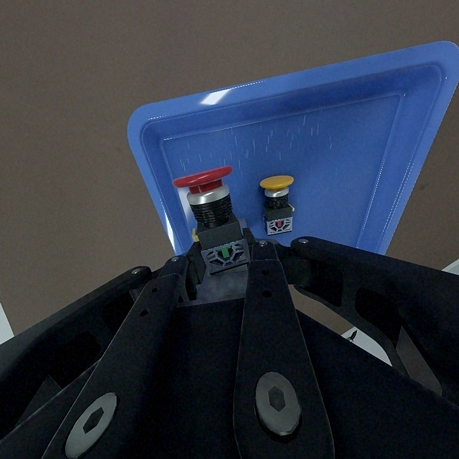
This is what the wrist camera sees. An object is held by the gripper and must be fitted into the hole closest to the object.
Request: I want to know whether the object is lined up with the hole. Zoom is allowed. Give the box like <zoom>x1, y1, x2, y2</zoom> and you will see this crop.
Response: <zoom>150, 160, 300, 310</zoom>
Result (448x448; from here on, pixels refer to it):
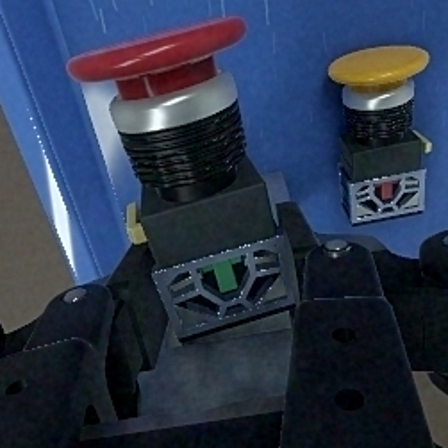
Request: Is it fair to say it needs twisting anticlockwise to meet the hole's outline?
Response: No
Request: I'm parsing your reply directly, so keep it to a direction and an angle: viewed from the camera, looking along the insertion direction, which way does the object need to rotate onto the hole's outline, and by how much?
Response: clockwise 10°
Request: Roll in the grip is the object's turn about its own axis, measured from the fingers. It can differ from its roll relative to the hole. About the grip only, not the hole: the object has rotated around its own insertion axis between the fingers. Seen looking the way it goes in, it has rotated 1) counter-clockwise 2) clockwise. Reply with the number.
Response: 1
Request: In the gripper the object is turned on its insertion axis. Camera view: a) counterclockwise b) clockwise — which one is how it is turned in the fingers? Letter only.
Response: a
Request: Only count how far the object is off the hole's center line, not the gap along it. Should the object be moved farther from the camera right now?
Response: No
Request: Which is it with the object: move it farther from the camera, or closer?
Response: Move it closer to the camera, 2 mm.
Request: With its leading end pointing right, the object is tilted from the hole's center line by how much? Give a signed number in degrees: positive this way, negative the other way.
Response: 1
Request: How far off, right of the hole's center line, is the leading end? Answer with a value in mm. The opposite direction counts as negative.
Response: 2
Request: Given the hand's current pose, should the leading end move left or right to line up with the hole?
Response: left
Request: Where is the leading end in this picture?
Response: (233, 302)
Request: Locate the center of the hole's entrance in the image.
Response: (228, 309)
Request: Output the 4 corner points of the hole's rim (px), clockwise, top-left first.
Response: (176, 293), (282, 275), (291, 327), (164, 348)
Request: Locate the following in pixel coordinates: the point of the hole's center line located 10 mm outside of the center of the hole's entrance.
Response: (220, 282)
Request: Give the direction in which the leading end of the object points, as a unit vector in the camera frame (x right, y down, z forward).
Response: [0.22, 0.86, 0.45]
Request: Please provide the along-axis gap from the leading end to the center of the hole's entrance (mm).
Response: 1 mm
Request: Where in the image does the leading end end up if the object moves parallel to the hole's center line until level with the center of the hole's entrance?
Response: (233, 303)
